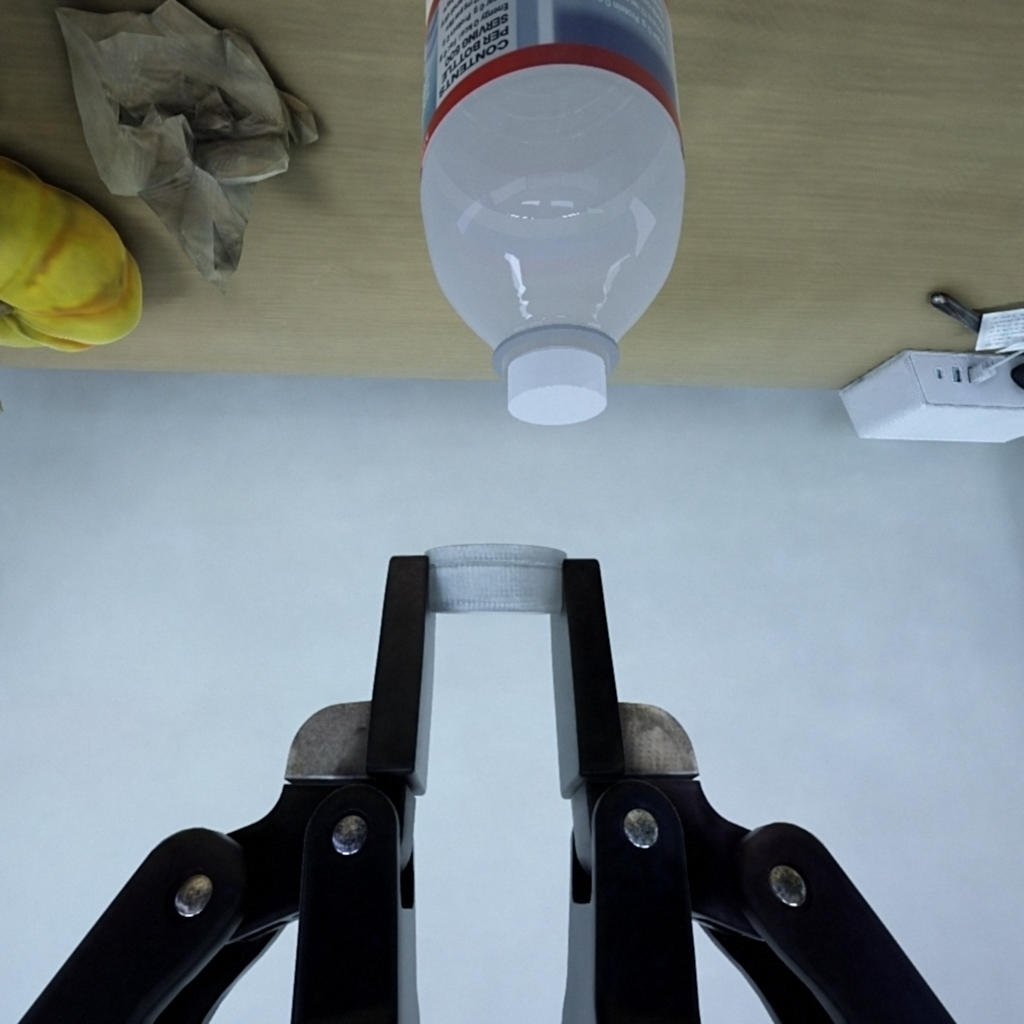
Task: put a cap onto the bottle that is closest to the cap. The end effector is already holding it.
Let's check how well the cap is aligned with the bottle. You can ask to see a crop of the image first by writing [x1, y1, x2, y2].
[240, 270, 710, 740]
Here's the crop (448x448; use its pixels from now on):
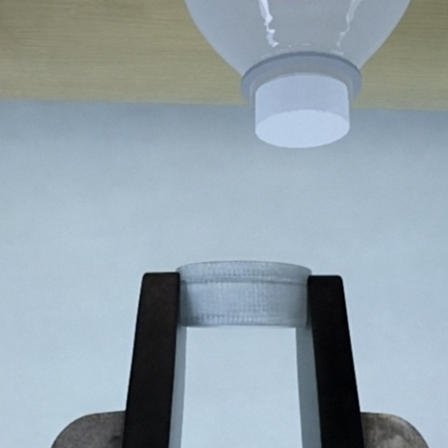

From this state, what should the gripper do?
Shift the cap 13.4 mm right and 8.5 mm away from the camera. Then push it straight on.
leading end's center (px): (243, 270)
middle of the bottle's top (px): (302, 131)
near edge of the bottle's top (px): (304, 110)
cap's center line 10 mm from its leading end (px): (243, 319)
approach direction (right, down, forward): [-0.01, -0.98, 0.22]
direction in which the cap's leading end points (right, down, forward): [0.00, -0.98, 0.21]
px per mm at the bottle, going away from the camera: 1.7
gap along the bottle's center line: 34.4 mm
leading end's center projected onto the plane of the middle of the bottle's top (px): (243, 116)
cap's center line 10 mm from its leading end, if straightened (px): (244, 319)
